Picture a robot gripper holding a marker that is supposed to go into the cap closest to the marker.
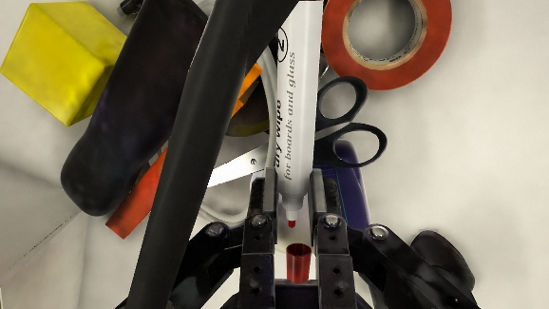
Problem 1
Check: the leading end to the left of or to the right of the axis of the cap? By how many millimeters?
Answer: 5 mm left

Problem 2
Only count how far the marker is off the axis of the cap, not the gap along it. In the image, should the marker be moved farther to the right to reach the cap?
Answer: Yes

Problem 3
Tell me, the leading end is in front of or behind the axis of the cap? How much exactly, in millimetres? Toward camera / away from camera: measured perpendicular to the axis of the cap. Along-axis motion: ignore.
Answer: 4 mm in front

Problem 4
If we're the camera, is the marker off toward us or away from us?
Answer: toward us

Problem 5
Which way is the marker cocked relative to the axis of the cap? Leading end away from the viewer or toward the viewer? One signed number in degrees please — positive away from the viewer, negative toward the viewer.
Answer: 7.0

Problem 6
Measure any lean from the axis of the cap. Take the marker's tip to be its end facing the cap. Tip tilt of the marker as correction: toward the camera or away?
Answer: As correction, the tip should be tilted 7.0° toward the camera.

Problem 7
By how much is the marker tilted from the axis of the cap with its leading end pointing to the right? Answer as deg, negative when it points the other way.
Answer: -0.4

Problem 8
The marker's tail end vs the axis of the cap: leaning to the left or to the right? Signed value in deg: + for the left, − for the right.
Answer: -0.4
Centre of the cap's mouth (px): (298, 249)
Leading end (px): (291, 226)
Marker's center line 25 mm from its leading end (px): (293, 188)
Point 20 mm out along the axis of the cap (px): (300, 218)
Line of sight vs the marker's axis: 54.6°
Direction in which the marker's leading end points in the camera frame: [0.00, 0.90, 0.43]
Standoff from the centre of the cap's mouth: 17 mm
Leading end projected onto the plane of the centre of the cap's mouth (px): (290, 252)
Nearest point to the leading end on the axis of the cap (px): (299, 224)
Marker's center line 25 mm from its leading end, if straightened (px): (293, 185)
